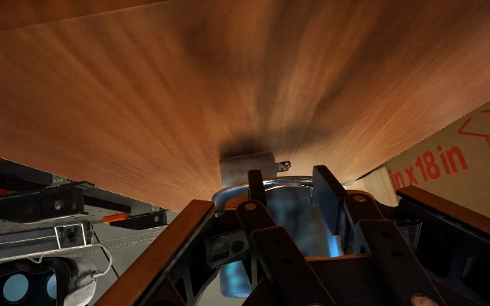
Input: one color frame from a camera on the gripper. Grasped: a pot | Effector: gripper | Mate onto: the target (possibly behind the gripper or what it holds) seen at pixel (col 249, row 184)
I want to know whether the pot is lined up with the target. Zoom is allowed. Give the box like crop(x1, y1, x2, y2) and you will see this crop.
crop(200, 80, 380, 260)
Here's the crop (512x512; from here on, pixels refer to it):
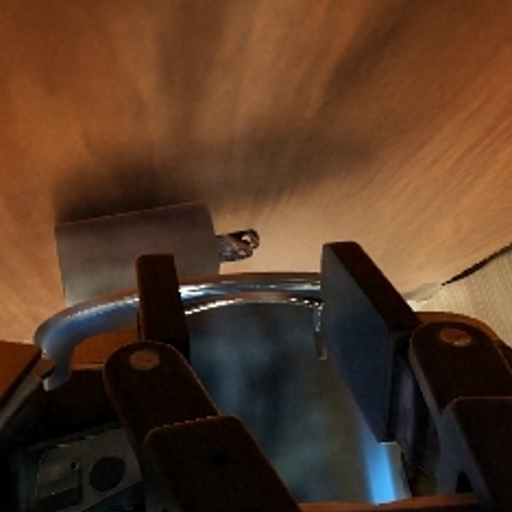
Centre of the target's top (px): (141, 295)
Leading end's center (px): (210, 324)
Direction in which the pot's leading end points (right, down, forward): [-0.08, -0.93, 0.37]
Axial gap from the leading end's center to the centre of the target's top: 17 mm
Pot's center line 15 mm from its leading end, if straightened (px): (222, 379)
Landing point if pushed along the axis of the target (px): (198, 265)
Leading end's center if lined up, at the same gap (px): (151, 348)
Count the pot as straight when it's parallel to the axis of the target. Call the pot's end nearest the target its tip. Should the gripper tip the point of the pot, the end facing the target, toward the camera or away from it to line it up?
Toward the camera
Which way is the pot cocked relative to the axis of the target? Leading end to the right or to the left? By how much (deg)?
5° right
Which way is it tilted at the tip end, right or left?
right
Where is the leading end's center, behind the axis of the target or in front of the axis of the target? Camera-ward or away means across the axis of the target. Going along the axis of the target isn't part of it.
In front
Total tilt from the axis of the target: 8°
